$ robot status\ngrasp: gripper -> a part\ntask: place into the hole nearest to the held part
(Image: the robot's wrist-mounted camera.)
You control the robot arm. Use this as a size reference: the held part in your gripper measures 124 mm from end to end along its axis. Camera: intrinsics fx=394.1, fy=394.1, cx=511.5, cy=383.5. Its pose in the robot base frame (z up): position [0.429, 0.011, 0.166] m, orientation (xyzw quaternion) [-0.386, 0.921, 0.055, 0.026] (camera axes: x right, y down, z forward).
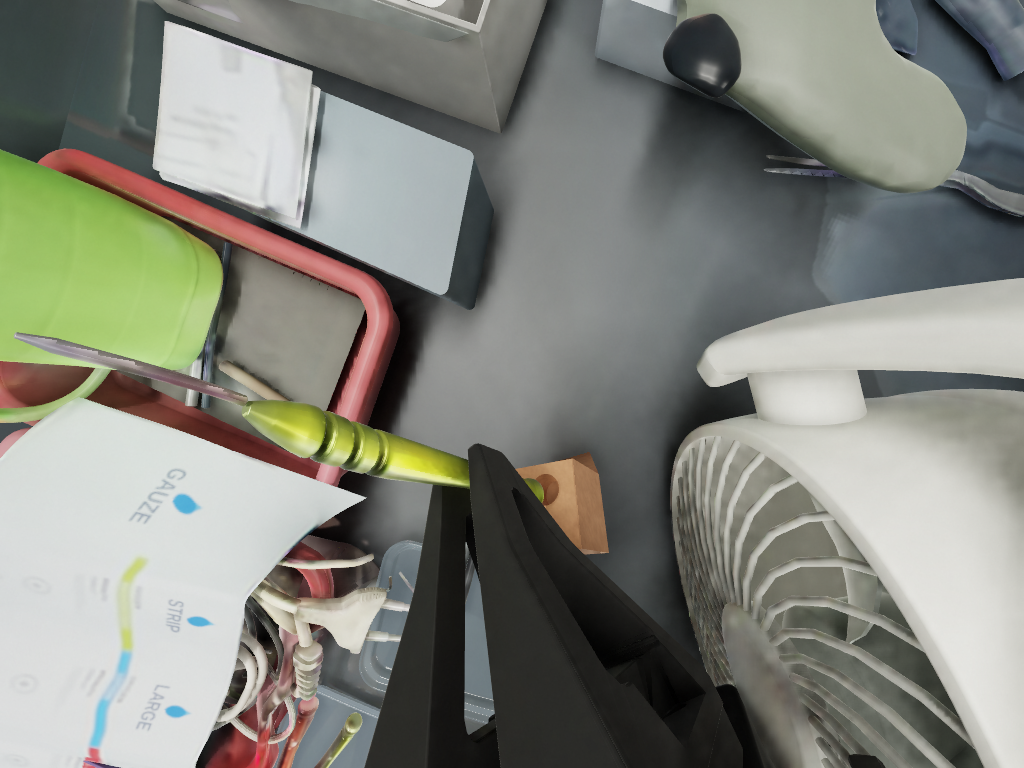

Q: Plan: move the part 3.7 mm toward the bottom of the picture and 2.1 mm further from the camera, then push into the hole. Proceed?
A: Not yet. That move goes the wrong way. Move the part 3.7 mm toward the top of the picture and 2.1 mm further from the camera. Then slide it straight in.

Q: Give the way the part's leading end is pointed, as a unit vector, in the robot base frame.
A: [-0.60, -0.02, -0.80]

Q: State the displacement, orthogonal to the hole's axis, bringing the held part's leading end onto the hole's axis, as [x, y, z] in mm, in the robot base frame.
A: [2.9, -2.0, -2.3]
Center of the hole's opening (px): (544, 489)
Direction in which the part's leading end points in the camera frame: [0.51, 0.35, 0.78]
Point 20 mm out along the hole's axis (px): (519, 479)
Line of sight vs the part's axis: 29°
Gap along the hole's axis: 11.5 mm
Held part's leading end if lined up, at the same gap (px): (530, 484)
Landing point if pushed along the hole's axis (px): (546, 500)
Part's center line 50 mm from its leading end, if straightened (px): (441, 464)
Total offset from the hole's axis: 4.2 mm
